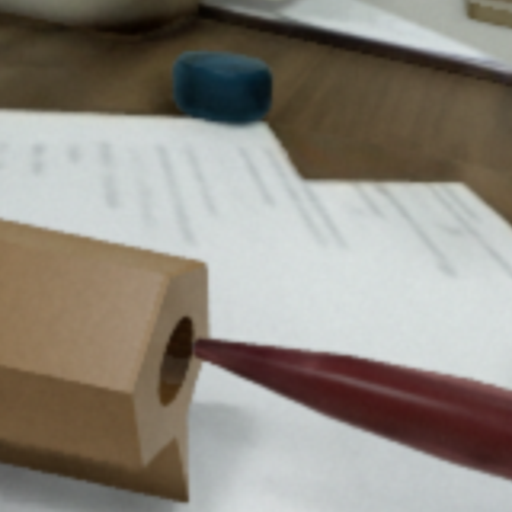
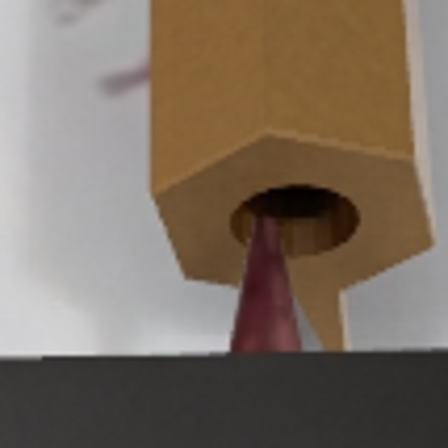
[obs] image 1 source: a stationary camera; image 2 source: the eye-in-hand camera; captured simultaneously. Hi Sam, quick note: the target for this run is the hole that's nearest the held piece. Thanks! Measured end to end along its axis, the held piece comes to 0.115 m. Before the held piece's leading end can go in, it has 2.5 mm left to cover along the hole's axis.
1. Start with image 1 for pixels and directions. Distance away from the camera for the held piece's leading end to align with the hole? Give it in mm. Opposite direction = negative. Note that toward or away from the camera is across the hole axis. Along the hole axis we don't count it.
+5
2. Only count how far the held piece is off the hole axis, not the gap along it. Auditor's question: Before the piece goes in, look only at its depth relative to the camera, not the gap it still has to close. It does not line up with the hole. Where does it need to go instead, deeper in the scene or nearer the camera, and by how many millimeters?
Deeper in the scene, 5 mm
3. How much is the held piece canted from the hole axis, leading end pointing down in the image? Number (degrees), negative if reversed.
-4
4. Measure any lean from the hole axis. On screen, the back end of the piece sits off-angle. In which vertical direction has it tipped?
Down
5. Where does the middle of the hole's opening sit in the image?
(177, 360)
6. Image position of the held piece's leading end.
(191, 345)
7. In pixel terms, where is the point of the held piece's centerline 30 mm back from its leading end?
(464, 421)
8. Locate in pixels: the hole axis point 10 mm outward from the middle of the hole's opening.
(264, 379)
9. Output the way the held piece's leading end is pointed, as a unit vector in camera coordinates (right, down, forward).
[-0.96, -0.27, 0.01]
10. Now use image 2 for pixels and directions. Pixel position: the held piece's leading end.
(265, 216)
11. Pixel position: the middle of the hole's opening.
(294, 222)
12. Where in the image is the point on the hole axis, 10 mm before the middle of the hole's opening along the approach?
(298, 326)
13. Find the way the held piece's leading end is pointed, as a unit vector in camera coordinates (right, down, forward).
[0.02, -0.86, 0.51]
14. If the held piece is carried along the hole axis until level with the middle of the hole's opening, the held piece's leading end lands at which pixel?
(264, 191)
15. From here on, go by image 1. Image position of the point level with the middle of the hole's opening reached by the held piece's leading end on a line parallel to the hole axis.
(168, 340)
